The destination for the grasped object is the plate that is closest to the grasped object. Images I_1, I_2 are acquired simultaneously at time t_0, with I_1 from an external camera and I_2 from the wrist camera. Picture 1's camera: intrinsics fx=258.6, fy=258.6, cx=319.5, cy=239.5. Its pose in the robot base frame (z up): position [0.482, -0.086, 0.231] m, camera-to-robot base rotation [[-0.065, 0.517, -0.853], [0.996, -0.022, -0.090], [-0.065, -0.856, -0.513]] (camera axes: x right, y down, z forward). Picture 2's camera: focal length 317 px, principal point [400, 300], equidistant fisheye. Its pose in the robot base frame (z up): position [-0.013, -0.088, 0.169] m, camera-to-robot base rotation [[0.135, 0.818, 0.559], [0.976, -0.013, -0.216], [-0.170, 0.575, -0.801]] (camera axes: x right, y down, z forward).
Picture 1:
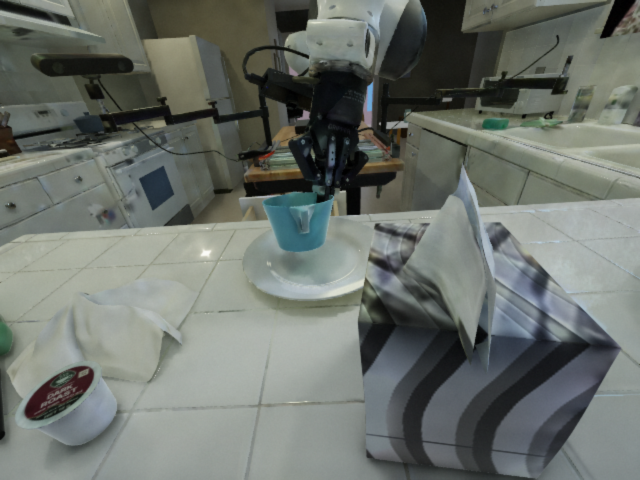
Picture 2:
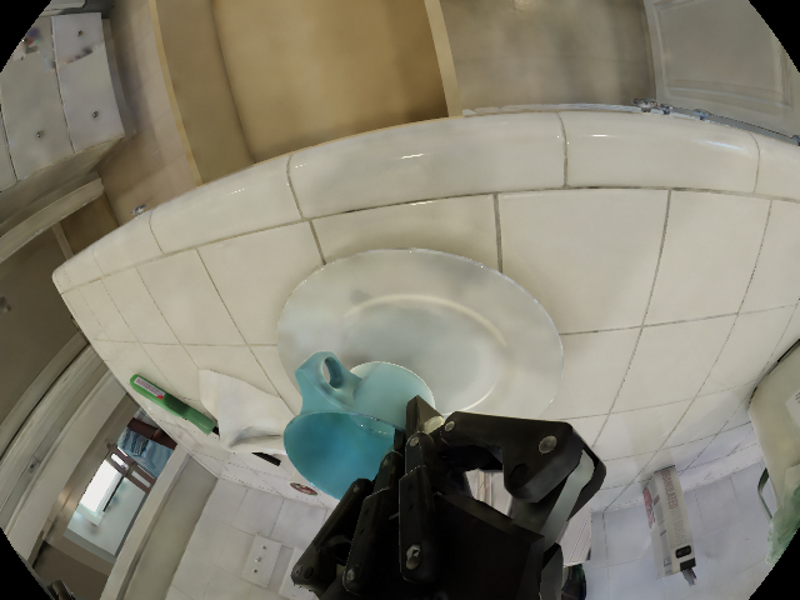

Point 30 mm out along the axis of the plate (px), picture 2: [405, 417]
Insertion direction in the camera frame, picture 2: [0.17, -0.57, 0.80]

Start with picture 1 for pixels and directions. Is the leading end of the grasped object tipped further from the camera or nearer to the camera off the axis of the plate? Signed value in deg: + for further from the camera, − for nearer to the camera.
-11
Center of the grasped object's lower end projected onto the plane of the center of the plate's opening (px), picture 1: [302, 250]
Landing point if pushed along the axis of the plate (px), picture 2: [390, 386]
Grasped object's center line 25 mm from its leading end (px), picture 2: [378, 422]
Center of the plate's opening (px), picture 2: [412, 383]
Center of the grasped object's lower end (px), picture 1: [302, 243]
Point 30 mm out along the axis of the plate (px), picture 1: [313, 230]
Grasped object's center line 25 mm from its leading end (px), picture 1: [300, 227]
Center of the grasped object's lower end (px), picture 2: [387, 398]
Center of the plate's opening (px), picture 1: [314, 248]
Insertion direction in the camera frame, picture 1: [0.07, 0.86, 0.51]

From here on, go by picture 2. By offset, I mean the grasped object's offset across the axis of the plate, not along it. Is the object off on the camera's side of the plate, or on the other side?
the other side

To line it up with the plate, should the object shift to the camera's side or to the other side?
the camera's side
